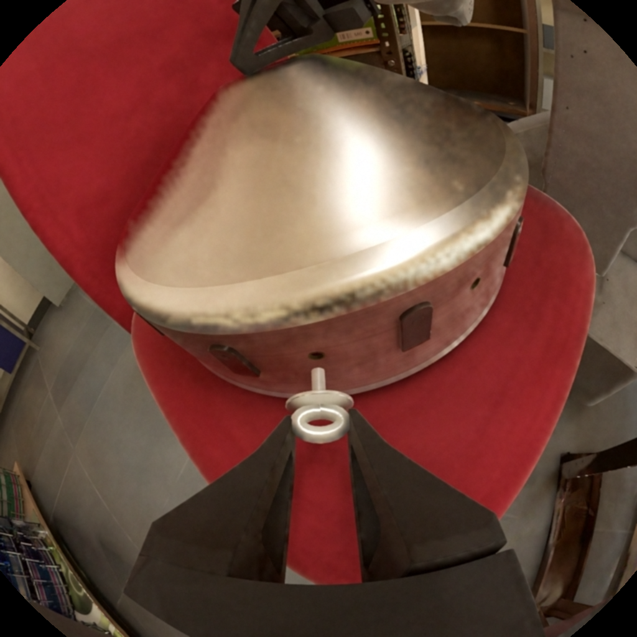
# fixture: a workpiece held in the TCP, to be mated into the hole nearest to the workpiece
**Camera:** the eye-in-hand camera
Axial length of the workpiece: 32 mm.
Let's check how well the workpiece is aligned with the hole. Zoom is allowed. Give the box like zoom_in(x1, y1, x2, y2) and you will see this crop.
zoom_in(280, 300, 410, 430)
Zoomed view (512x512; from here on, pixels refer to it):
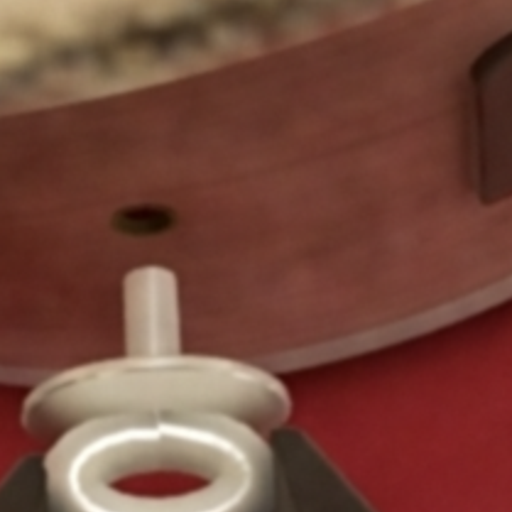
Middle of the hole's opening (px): (144, 222)
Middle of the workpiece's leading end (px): (149, 279)
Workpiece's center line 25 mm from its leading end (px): (160, 499)
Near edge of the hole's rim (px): (143, 210)
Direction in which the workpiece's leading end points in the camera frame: [-0.04, -0.77, 0.63]
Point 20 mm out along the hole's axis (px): (154, 389)

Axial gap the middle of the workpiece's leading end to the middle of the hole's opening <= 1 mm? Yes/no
No
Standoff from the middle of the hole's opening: 8.4 mm
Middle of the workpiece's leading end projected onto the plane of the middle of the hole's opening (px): (145, 211)
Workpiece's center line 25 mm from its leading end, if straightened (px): (163, 505)
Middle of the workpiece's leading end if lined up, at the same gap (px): (148, 289)

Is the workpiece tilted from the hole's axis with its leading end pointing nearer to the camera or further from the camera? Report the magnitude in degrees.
Further, 6°

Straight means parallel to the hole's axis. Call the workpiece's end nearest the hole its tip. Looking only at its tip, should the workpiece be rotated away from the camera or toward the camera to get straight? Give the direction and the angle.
Toward the camera, 6°

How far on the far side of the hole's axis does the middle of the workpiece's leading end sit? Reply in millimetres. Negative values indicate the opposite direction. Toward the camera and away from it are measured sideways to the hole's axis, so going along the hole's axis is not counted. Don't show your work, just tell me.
-2.9

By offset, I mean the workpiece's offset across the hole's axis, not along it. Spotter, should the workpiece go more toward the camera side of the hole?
No

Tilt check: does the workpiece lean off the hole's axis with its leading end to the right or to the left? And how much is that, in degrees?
Right, 1°

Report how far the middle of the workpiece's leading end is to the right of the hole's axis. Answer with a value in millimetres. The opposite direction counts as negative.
0.2
